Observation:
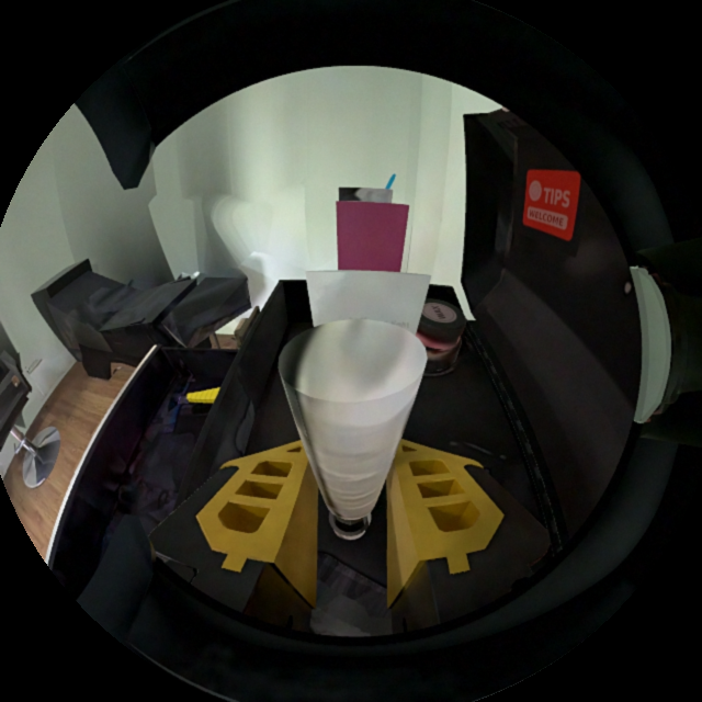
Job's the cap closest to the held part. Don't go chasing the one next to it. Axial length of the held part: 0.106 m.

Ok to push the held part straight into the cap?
No. Tilt the held part's tail end 3° toward the bottom of the picture, pivoting on its leading end. Shift the held part 1.8 mm toward the bottom of the picture. Then push it straight in.
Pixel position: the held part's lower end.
(349, 510)
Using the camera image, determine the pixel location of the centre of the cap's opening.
(349, 516)
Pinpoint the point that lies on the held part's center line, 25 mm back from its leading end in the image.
(350, 494)
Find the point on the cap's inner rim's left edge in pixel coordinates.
(332, 516)
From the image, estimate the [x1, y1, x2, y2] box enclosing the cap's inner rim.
[333, 502, 366, 532]
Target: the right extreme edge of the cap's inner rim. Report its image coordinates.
(366, 516)
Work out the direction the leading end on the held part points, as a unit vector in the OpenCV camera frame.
[-0.01, 0.80, 0.60]
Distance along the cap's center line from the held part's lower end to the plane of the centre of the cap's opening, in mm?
Hard to tell when looking along the axis: probably 0 to 13 mm. A side view would help.
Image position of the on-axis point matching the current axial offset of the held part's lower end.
(350, 513)
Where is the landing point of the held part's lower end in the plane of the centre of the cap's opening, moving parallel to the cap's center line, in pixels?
(349, 514)
